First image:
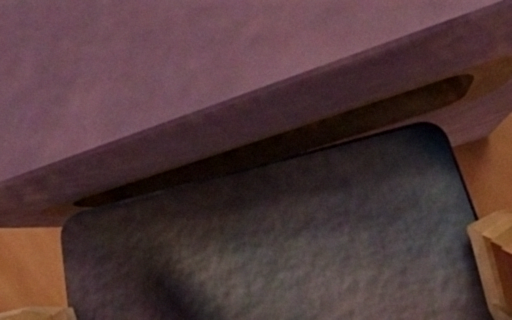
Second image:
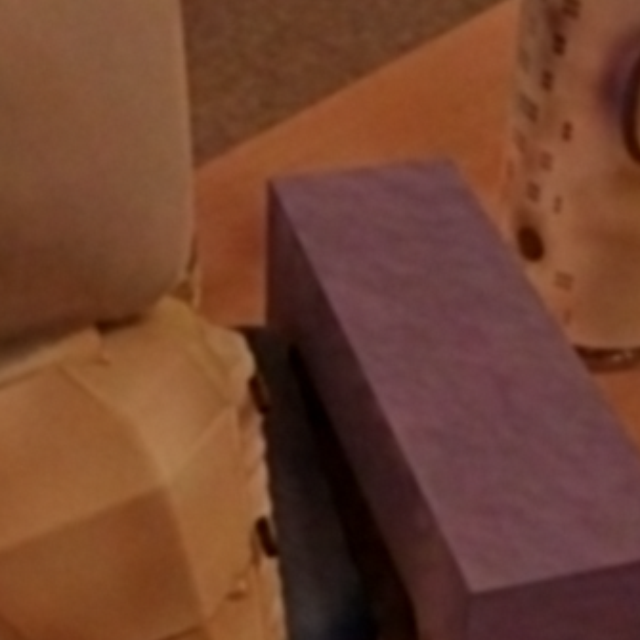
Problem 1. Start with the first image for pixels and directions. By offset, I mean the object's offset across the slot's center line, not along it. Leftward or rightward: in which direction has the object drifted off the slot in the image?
Leftward

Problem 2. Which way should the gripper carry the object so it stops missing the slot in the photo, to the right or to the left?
It should carry it to the right.

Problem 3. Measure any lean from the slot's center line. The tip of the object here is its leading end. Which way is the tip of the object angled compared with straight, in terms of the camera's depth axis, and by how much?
Away from the camera, 4.5°
